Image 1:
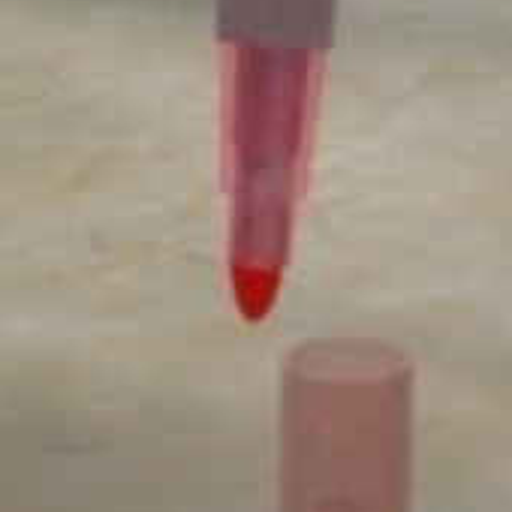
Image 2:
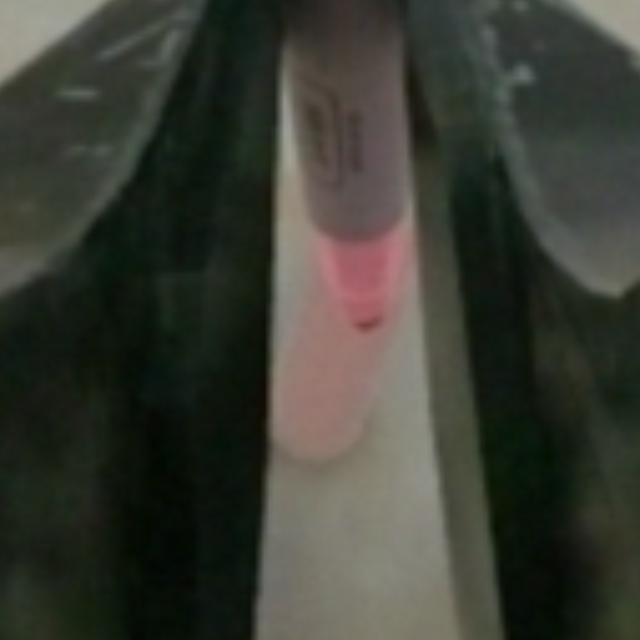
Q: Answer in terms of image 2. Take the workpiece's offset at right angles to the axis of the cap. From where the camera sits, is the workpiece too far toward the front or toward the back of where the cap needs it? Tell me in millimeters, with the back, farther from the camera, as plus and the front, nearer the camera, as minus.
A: -9.6 mm

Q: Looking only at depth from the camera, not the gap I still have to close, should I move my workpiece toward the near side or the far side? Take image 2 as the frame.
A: Toward the far side.

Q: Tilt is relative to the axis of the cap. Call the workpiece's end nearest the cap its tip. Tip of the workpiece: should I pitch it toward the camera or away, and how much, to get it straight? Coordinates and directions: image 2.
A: Toward, 4°

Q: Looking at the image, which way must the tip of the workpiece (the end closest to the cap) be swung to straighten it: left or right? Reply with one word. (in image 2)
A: left
